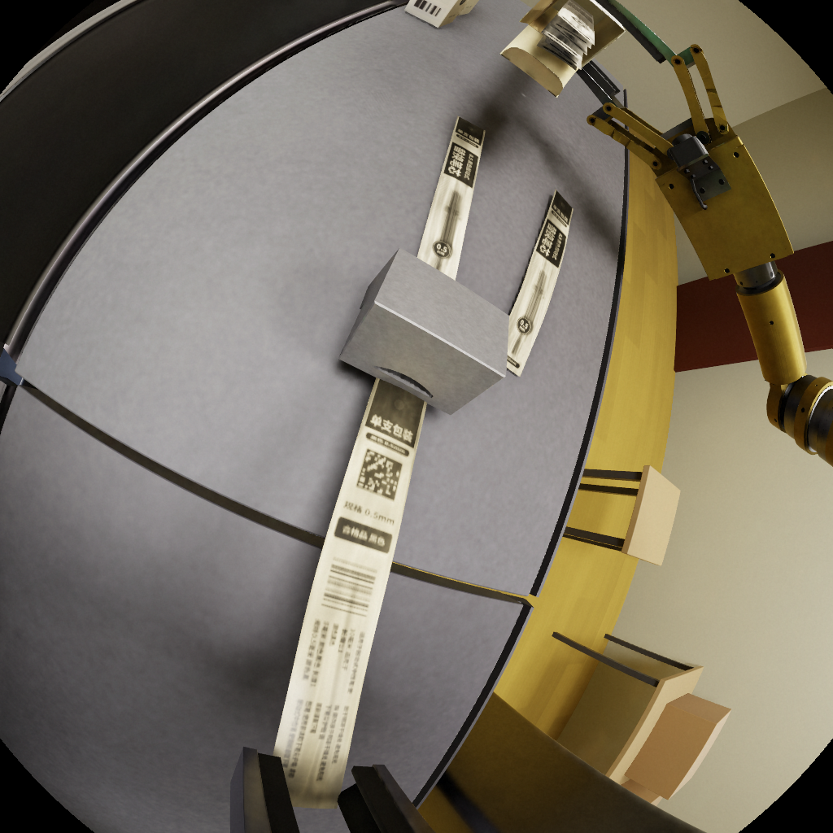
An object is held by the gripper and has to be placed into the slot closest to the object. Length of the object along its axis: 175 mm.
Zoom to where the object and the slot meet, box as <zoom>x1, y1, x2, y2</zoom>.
<zoom>240, 260, 570, 590</zoom>
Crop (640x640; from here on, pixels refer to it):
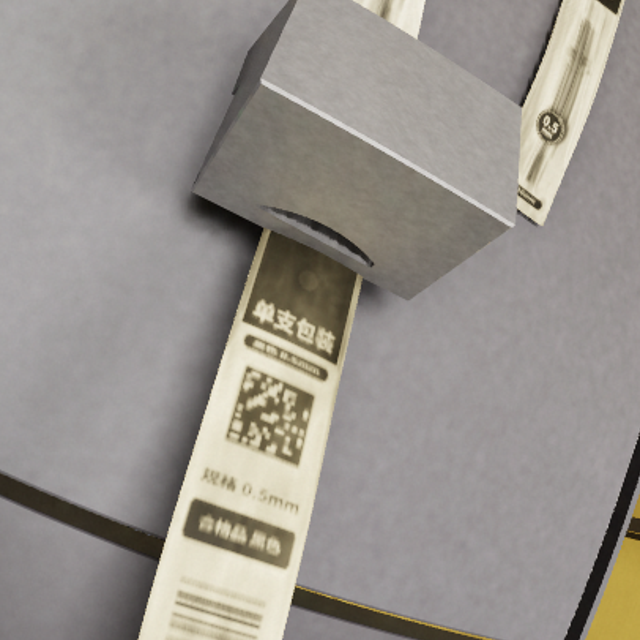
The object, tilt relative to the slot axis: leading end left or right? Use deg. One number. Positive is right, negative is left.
-1
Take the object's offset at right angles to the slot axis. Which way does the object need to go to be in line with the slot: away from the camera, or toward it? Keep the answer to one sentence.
It needs to go toward the camera.
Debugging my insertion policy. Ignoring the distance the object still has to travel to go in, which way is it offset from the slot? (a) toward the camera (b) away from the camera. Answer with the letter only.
b
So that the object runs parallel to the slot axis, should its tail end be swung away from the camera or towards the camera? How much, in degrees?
1° away
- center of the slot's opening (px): [319, 231]
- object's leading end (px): [315, 251]
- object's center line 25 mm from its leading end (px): [291, 343]
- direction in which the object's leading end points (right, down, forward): [0.19, -0.81, 0.55]
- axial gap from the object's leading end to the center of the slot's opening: 0.1 cm
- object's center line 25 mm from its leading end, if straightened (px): [289, 344]
